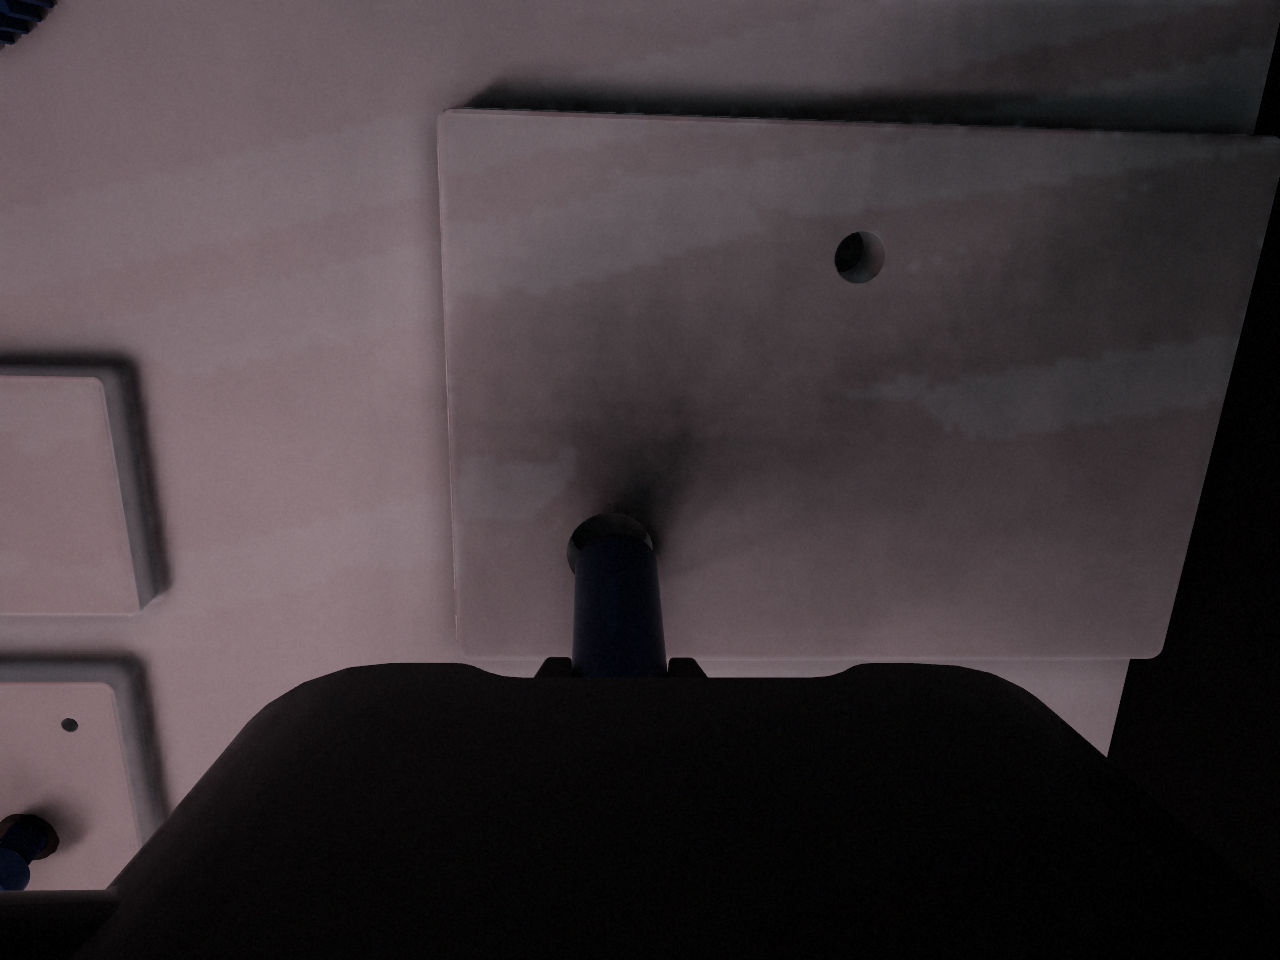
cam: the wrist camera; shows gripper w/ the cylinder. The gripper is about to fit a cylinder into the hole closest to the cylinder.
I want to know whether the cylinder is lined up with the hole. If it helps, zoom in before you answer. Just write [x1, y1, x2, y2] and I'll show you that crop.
[460, 450, 750, 740]
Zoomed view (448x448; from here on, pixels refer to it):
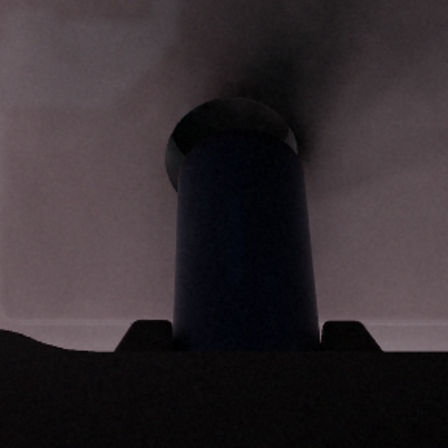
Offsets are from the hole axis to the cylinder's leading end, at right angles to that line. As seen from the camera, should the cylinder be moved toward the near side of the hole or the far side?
near
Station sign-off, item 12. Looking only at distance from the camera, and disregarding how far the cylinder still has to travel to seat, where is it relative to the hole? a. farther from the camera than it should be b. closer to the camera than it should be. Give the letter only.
a
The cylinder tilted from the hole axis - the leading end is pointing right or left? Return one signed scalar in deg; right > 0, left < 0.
1
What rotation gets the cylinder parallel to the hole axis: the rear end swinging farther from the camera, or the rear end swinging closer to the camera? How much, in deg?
closer, 10°
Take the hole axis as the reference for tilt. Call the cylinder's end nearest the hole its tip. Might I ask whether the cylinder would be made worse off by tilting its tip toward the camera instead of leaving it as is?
Yes
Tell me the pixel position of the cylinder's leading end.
(241, 179)
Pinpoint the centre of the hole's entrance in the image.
(232, 158)
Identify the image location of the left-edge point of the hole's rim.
(166, 163)
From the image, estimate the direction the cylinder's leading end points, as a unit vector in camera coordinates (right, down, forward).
[-0.04, -0.49, 0.87]
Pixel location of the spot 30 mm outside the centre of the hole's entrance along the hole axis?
(238, 271)
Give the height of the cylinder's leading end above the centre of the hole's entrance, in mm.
3.0 mm
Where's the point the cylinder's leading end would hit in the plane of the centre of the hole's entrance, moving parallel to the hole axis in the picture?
(240, 169)
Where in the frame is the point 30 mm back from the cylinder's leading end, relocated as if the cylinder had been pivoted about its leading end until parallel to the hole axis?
(249, 298)
